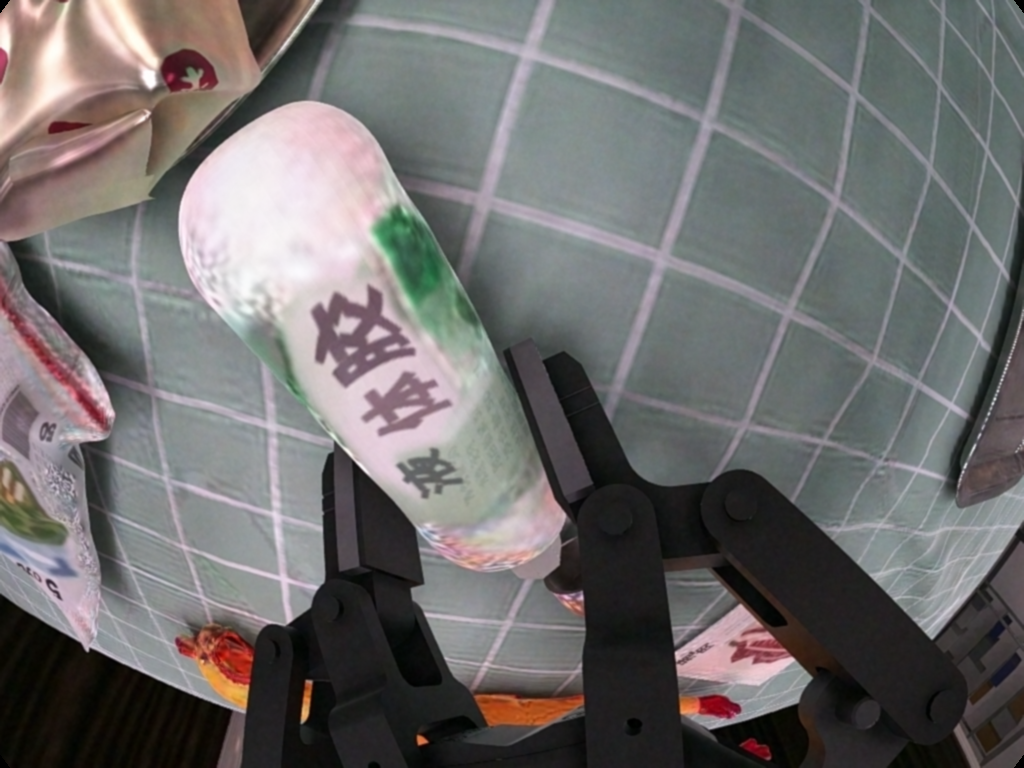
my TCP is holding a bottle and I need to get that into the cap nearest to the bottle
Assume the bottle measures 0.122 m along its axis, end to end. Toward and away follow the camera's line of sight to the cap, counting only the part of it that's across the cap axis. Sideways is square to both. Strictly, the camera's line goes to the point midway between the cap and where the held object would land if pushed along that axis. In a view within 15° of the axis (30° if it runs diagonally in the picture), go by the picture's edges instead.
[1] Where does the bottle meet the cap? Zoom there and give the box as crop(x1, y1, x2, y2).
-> crop(300, 350, 620, 670)
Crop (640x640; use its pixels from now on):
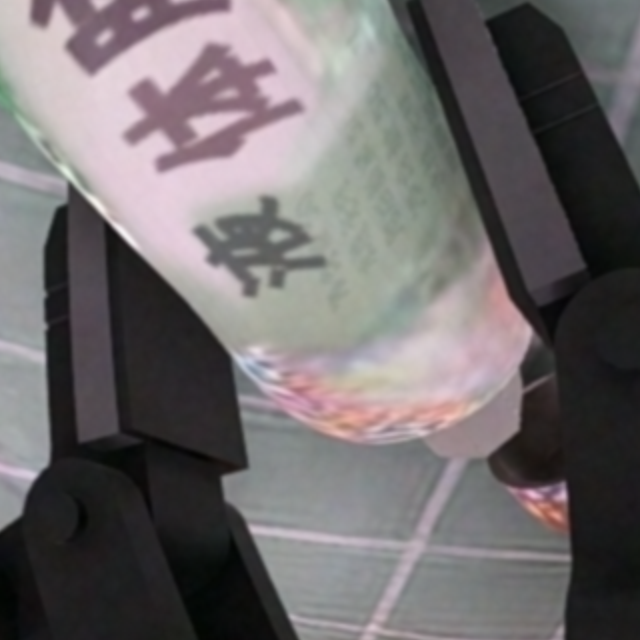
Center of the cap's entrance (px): (552, 429)
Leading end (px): (473, 403)
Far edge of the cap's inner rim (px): (525, 393)
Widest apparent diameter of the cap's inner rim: 125 px
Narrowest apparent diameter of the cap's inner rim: 92 px
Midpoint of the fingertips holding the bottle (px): (299, 144)
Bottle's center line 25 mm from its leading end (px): (397, 313)
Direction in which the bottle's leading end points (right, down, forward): [0.41, 0.72, 0.56]
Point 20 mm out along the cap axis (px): (500, 352)
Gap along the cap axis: 13 mm
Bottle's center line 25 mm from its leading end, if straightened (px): (392, 291)
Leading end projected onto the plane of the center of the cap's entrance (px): (509, 450)

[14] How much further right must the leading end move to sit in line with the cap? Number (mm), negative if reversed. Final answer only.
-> 7

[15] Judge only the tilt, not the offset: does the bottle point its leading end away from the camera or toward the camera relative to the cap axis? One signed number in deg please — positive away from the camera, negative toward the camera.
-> 9

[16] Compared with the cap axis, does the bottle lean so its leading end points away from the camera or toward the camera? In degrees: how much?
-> 9° away
